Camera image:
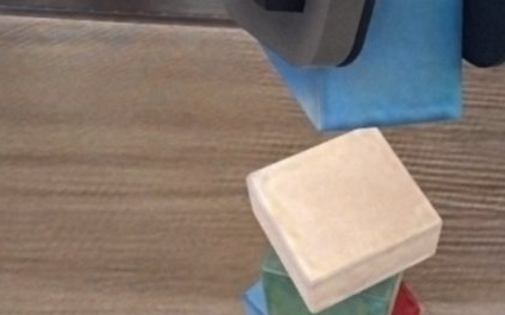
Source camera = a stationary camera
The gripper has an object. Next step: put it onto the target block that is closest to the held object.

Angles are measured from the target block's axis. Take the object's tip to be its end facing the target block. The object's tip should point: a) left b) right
b
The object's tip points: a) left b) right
a
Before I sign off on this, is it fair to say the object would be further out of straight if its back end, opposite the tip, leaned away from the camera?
Yes
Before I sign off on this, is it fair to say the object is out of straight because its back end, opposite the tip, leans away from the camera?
Yes
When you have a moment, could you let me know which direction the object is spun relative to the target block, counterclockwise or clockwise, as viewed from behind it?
Counterclockwise
